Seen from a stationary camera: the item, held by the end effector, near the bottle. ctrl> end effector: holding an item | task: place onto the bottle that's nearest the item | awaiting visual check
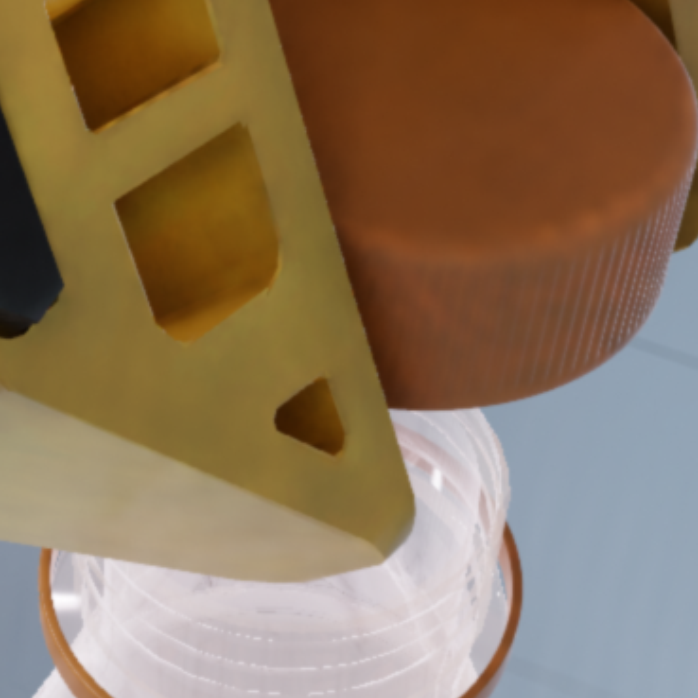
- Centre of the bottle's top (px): (296, 461)
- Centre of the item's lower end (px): (392, 212)
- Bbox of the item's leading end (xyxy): [106, 50, 665, 412]
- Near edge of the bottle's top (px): (273, 634)
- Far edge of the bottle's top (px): (315, 316)
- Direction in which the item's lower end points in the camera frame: [-0.17, 0.73, 0.66]
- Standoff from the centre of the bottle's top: 24.6 mm
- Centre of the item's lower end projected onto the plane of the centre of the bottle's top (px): (361, 449)
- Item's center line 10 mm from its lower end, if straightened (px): (407, 98)

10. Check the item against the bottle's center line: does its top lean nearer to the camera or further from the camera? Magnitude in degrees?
Nearer, 1 degree

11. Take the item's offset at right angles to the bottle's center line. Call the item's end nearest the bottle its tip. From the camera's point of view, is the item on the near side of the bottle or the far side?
The far side.

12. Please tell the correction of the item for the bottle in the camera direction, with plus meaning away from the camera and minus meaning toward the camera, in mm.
-2.2 mm

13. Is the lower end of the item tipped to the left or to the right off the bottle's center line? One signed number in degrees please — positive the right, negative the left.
-1
